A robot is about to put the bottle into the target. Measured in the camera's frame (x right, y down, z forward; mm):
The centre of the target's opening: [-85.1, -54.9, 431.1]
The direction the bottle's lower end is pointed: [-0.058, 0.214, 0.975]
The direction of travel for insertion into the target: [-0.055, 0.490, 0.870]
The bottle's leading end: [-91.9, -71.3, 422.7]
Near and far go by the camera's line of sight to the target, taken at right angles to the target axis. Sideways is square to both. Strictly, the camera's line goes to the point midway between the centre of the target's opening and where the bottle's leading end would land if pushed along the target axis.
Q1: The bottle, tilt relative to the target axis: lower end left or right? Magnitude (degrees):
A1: Right, 4 degrees
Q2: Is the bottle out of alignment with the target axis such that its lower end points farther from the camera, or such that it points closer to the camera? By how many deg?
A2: Farther, 17 degrees
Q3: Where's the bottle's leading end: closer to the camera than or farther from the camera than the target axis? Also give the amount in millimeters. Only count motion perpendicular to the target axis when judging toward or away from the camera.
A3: Farther, 12 mm
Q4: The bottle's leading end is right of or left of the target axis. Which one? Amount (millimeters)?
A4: Left, 5 mm
